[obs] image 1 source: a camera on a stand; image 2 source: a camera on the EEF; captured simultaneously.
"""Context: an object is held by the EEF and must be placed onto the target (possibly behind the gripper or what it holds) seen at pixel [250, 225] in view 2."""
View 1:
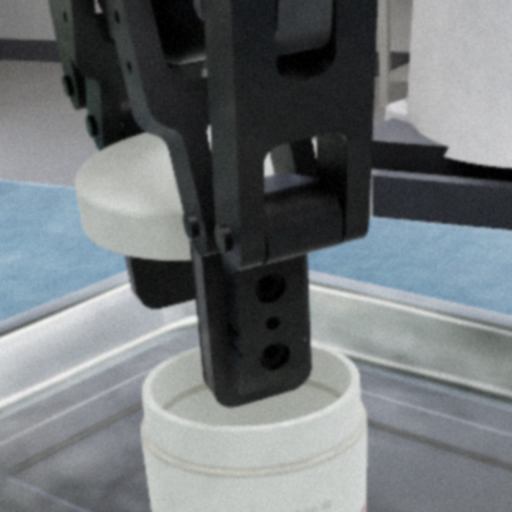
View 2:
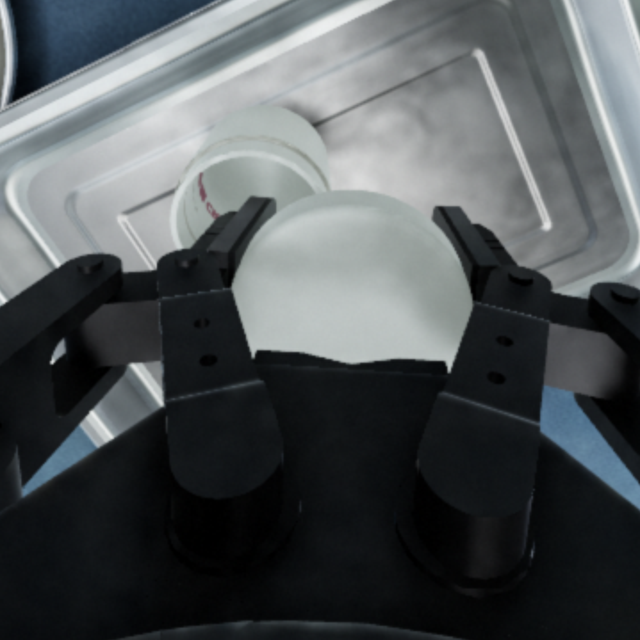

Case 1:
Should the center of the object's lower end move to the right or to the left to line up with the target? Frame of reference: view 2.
left

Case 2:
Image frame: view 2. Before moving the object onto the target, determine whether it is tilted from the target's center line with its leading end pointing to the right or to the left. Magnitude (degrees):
5 deg right

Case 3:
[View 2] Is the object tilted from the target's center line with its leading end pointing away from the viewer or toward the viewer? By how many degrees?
4 deg away

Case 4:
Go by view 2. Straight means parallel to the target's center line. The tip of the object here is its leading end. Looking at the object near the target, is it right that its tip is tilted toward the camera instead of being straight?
No

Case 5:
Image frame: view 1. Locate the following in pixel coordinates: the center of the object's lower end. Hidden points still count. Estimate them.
(204, 207)

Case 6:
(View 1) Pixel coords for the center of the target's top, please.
(250, 380)

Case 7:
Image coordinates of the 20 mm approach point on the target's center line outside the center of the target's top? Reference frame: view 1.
(244, 289)

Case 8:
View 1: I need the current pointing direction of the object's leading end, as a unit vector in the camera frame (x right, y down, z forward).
[0.08, 0.85, 0.51]

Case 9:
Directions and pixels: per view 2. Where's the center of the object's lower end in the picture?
(350, 296)

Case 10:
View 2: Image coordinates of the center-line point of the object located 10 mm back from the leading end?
(349, 321)

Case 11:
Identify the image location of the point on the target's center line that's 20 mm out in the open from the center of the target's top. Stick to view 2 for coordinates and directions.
(241, 264)

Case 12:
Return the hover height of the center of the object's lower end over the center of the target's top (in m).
0.030

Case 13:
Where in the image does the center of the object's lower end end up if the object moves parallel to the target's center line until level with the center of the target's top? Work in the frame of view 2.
(344, 232)

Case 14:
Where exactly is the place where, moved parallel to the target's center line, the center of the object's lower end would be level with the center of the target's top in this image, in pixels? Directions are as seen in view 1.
(215, 335)
